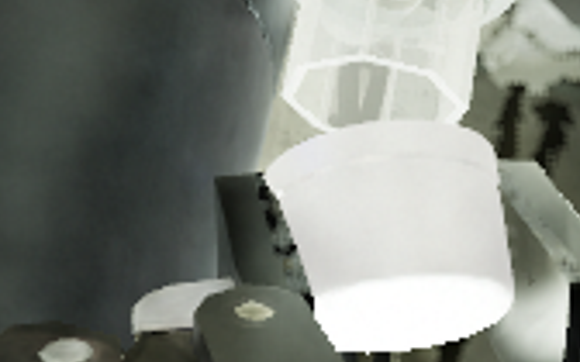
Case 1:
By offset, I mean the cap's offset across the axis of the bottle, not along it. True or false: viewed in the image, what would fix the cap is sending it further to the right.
False
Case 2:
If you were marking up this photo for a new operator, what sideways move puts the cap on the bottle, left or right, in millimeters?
Left, 2 mm
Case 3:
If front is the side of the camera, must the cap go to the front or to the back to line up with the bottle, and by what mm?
To the front, 2 mm.
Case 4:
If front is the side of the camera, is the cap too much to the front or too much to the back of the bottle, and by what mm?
Too much to the back, 2 mm.
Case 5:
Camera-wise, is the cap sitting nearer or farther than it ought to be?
farther
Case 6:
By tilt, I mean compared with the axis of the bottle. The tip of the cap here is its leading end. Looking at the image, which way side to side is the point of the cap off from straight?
Left
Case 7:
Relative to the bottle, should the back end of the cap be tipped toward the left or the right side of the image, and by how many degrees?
Toward the left side, 15 degrees
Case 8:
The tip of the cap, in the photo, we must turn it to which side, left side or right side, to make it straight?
right
